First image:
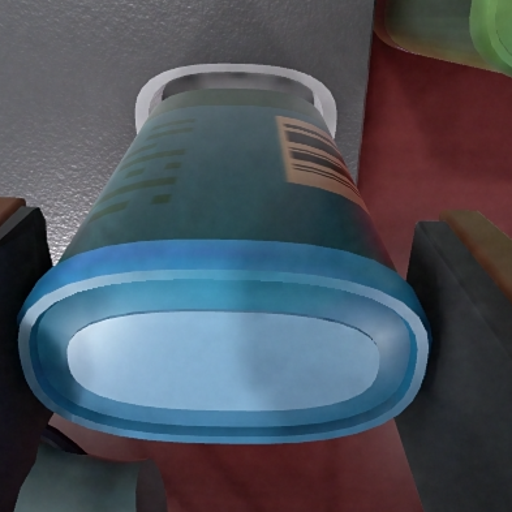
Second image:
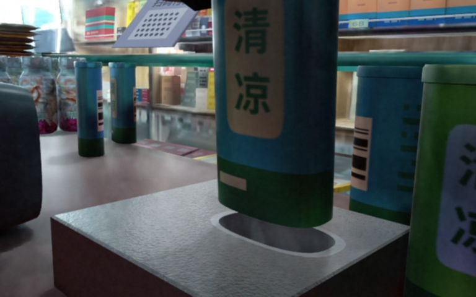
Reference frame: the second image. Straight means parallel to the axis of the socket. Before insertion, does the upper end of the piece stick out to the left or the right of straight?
left
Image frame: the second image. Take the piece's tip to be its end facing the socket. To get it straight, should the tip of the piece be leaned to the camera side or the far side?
Lean it 4° to the camera side.
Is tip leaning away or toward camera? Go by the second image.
away
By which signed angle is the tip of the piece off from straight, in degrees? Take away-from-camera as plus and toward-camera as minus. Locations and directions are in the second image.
+4°
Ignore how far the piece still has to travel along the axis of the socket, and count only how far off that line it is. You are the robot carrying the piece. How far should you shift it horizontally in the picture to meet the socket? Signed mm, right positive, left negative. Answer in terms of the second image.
+0.8 mm
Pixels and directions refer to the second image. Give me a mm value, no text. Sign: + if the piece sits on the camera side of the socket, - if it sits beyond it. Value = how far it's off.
1.6
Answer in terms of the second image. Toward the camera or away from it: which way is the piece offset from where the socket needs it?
Toward
